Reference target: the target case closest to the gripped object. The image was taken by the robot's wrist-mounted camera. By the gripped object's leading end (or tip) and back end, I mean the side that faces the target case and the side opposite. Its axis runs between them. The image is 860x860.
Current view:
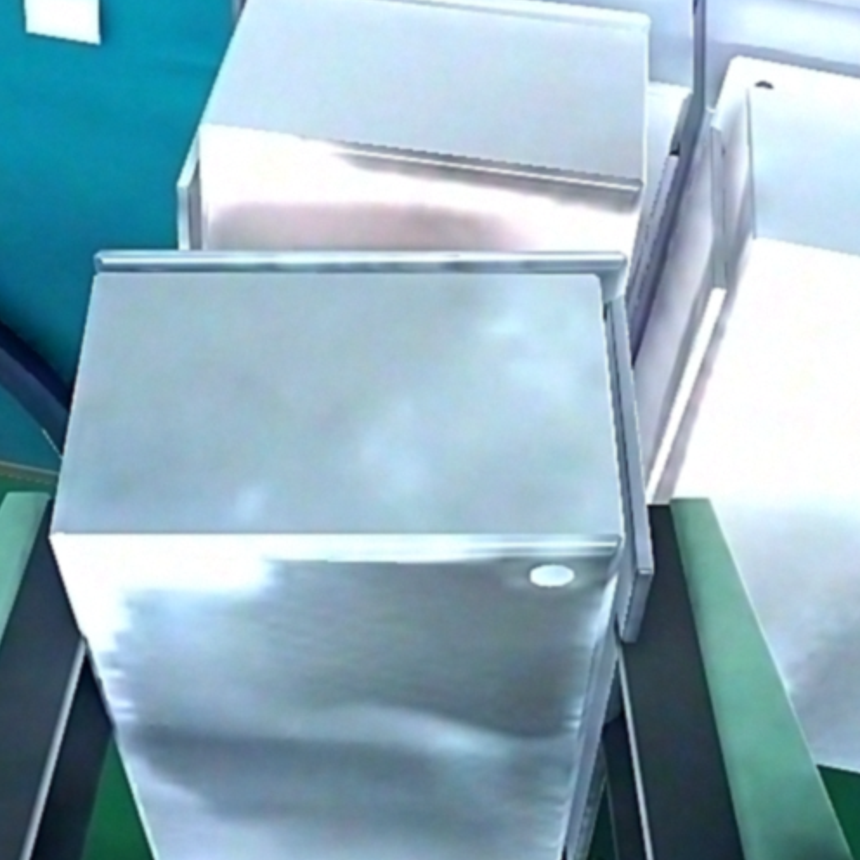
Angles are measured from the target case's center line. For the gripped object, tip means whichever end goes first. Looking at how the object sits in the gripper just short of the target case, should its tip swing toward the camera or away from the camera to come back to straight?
Its tip should swing 8° away from the camera.

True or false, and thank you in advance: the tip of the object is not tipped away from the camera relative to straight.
True

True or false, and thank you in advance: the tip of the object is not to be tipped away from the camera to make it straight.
False

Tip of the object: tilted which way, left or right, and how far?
9° to the left

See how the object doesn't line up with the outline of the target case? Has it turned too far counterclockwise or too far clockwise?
counterclockwise

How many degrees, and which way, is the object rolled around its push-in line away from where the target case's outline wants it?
2° counterclockwise.

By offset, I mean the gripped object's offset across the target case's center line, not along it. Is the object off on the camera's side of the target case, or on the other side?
the camera's side

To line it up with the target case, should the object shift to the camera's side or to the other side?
the other side

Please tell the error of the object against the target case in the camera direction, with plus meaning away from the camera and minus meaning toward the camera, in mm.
-3 mm
